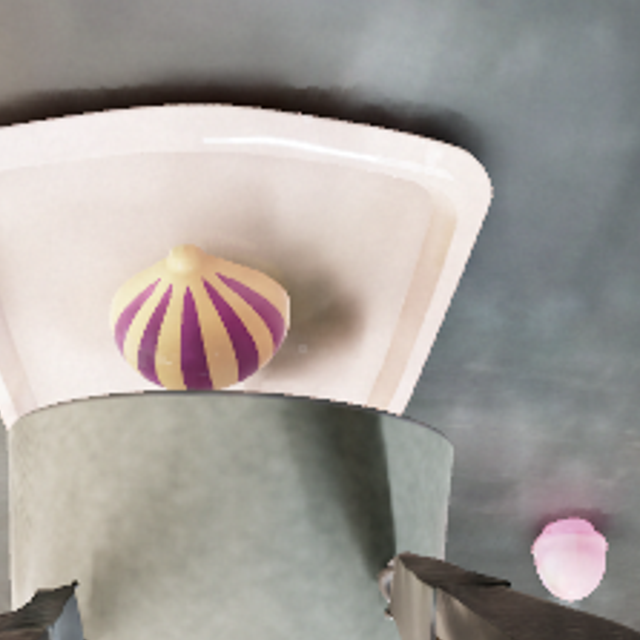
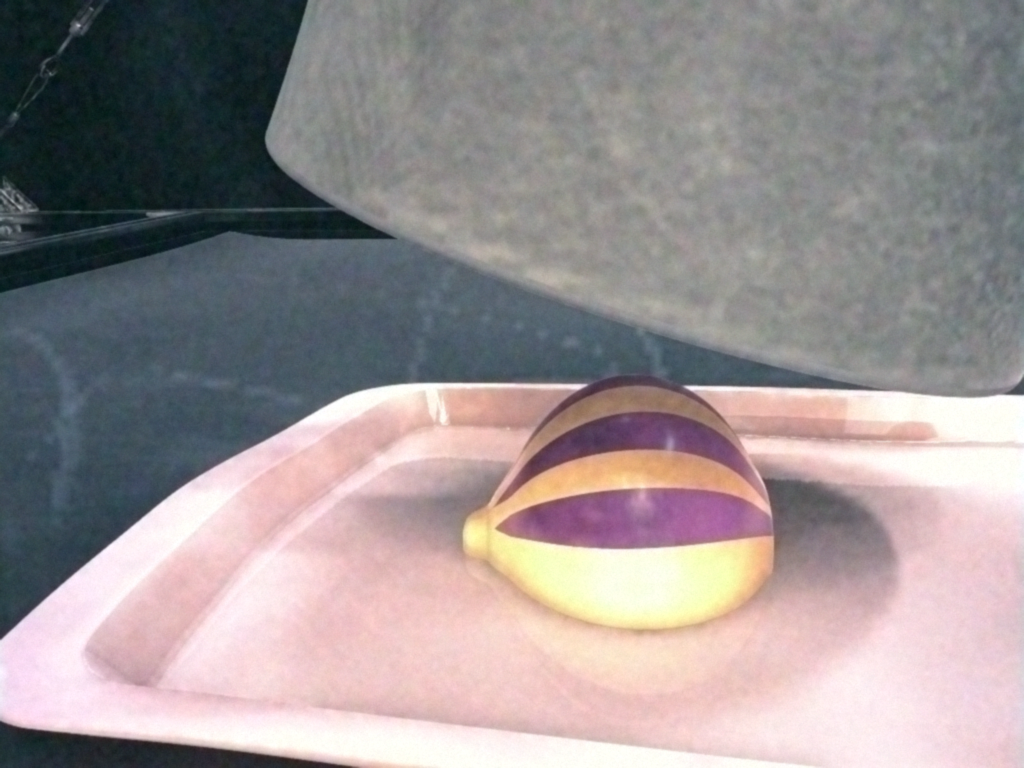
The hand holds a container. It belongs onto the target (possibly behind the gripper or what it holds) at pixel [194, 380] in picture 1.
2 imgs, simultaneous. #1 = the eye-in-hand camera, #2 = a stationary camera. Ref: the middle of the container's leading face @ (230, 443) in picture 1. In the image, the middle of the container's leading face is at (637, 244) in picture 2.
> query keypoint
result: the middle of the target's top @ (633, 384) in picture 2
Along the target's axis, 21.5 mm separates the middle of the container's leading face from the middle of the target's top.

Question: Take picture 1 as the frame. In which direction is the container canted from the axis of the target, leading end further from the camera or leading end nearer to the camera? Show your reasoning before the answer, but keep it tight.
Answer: If it were straight, the container would be seen about 60° from end-on
It's seen about 79° from end-on
Its back end leans 79 - 60 = 19° further from the camera, so its leading end points nearer to the camera
Answer: nearer

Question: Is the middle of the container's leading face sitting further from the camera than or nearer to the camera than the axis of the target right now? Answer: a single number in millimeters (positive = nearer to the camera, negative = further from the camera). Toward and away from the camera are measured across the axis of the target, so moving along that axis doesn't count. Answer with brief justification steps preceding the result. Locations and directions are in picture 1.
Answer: Picture 1: leading end at (230, 443), target at (194, 380)
Picture 2: leading end at (637, 244), target at (633, 384)
Let g be the gap along the axis, d the offset away from picture 1's camera, and s the offset to the right in picture 1
s ≈ 10.8 mm
In picture 1 it looks 17.3 mm out along the axis: 0.83 g + 0.56 d - 0.02 s = 17.3
In picture 2 it looks 0.6 mm across the axis (right is positive): 0.99 d + 0.1 s = 0.6
Solving: g = 21.4 mm, d = -0.5 mm
Answer: 0.5

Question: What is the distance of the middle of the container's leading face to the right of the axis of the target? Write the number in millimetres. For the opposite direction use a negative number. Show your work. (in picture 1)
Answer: Leading end at (230, 443), target at (194, 380)
Gap along the axis ≈ 21.5 mm
Pushed straight on, it lands at (231, 380)
Its miss has a component of 36.3 px to the right
Scale that way ≈ 3.38 px/mm
Offset = 36.3 / 3.38 = 10.7 mm
Answer: 10.7

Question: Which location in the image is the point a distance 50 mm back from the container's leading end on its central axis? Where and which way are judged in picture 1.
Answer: (225, 620)

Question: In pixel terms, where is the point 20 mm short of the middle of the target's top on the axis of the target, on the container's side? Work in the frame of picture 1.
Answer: (192, 438)

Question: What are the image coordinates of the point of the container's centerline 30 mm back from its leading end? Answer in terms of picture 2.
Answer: (699, 64)

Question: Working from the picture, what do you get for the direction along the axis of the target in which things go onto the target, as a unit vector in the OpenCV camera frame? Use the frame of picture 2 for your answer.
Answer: [0.03, 0.97, 0.26]

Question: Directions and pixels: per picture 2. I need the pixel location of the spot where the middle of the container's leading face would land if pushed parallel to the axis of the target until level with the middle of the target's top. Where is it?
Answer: (637, 368)

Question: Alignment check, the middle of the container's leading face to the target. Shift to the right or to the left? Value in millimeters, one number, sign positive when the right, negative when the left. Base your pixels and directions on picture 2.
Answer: -0.6

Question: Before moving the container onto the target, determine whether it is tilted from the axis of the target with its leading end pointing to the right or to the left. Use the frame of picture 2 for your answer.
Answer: left
